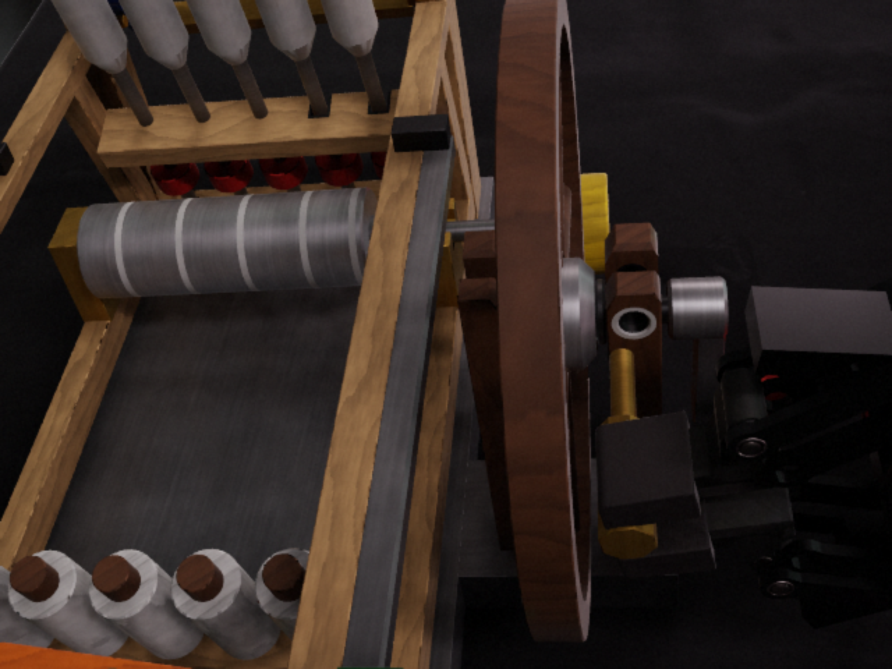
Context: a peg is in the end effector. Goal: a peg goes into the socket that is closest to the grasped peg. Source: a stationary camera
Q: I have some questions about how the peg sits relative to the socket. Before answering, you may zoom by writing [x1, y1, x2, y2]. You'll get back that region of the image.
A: [570, 300, 720, 450]
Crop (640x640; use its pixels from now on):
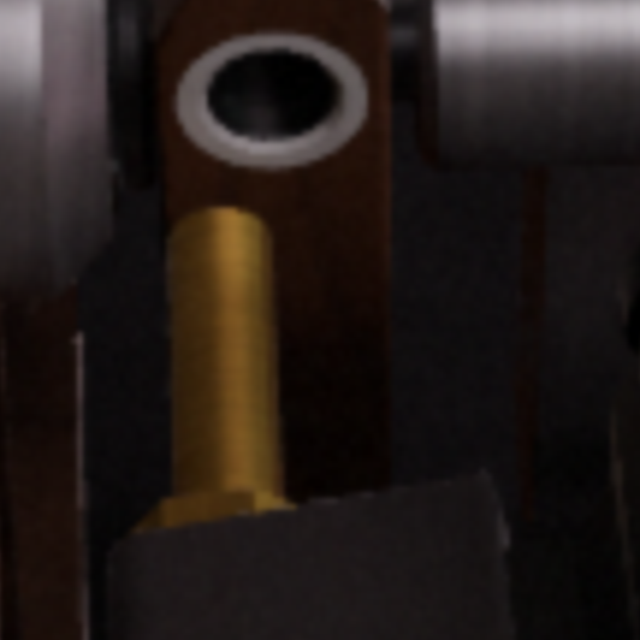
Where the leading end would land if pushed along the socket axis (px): (218, 205)
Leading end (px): (219, 228)
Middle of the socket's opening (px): (272, 100)
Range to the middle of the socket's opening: 24.2 cm
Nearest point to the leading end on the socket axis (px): (272, 123)
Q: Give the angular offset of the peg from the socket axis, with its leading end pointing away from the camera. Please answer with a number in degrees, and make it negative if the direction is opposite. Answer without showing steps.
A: -0.8
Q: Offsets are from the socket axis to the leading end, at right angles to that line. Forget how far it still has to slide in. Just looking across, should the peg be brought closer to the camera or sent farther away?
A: closer
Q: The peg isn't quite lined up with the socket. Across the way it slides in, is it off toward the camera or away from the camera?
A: away
